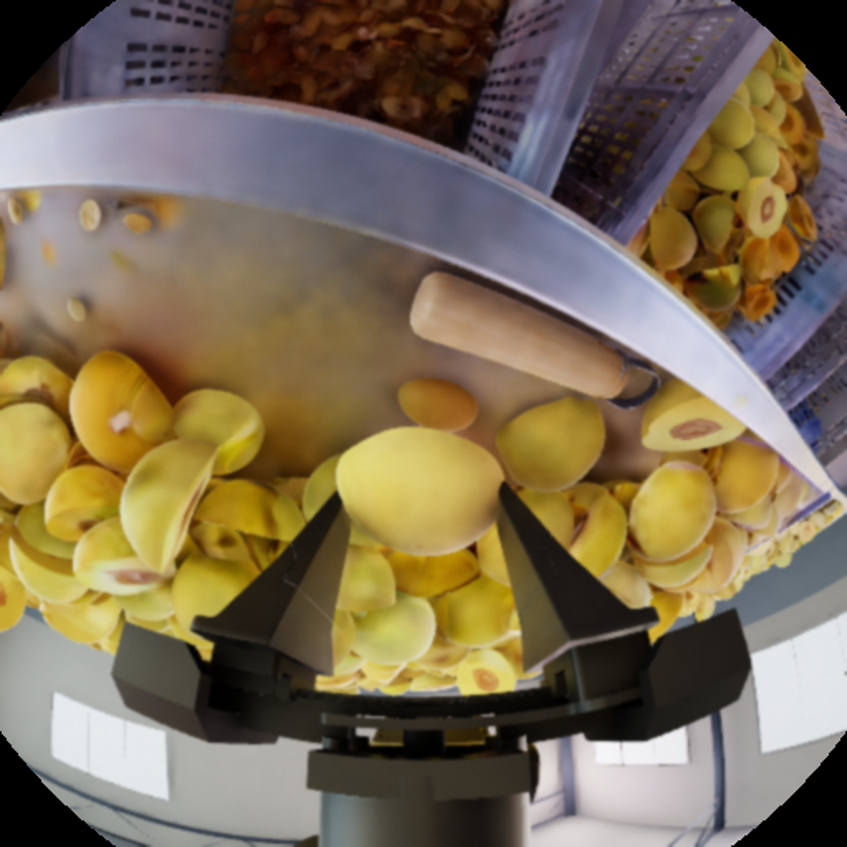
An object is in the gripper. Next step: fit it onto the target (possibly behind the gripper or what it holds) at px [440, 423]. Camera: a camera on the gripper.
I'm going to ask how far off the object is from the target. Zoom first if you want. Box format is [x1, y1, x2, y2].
[250, 360, 530, 640]
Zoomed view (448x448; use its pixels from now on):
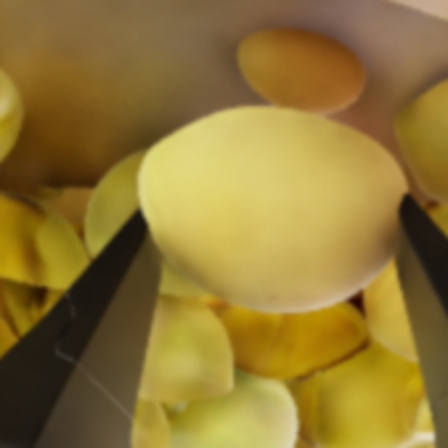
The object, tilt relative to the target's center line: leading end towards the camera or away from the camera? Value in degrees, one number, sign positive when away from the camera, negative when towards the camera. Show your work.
If it were straight, the object would be seen about 61° from end-on
It's seen about 53° from end-on
Its back end leans 61 - 53 = 8° towards the camera, so its leading end points away from the camera
=> 8
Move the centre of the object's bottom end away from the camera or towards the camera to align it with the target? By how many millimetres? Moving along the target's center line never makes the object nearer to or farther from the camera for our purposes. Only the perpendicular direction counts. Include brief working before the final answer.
Leading end at (276, 197), target at (304, 100)
Gap along the axis ≈ 30.6 mm
Pushed straight on, it lands at (272, 102)
Its miss has a component of 0.3 px away from the camera
Scale that way ≈ 2.2 px/mm
Offset = 0.3 / 2.2 = 0.1 mm
=> 0.1 mm towards
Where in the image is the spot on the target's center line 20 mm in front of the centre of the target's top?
(310, 159)
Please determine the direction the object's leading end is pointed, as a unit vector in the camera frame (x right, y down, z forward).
[-0.03, -0.69, 0.73]
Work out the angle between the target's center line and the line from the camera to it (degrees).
51
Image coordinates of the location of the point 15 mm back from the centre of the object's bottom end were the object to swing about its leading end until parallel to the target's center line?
(279, 250)
